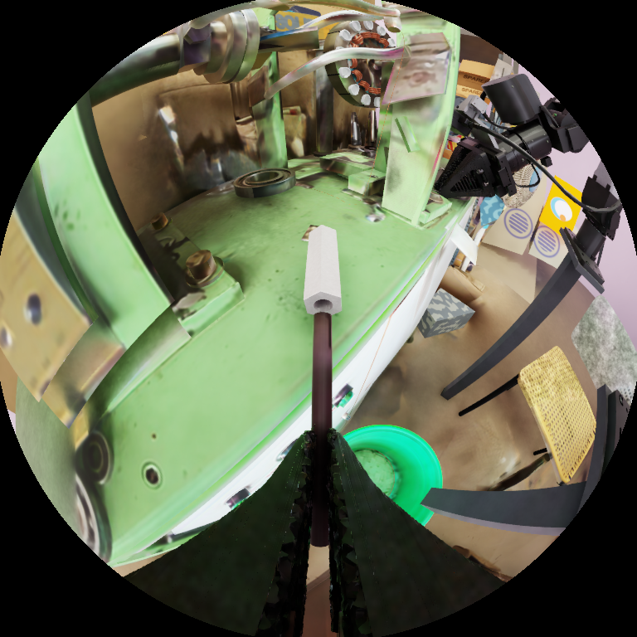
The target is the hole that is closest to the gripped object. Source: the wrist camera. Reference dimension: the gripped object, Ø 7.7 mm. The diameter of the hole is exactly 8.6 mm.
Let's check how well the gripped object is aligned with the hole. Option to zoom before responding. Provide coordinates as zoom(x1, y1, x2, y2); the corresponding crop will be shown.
zoom(270, 290, 380, 400)
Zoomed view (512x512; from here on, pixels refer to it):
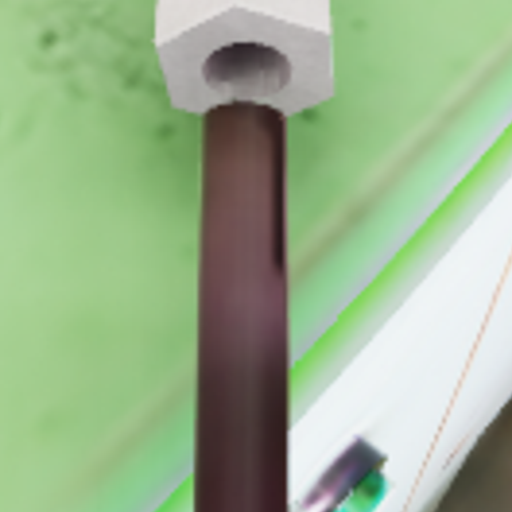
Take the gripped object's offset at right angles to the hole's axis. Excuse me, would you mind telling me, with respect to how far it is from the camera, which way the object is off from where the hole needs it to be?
Too near the camera
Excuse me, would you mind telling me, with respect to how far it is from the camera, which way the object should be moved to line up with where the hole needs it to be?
Farther from the camera
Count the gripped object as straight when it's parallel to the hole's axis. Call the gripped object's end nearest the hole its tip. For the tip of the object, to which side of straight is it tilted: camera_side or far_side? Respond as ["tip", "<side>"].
["tip", "camera_side"]
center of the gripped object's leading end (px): [243, 120]
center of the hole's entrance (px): [247, 71]
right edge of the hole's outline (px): [292, 72]
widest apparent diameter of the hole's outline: 91 px
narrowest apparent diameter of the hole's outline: 57 px
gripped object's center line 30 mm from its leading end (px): [241, 461]
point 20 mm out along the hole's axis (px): [245, 255]
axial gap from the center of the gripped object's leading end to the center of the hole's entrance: 0.75 cm
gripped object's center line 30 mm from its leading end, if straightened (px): [240, 443]
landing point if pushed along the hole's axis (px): [244, 56]
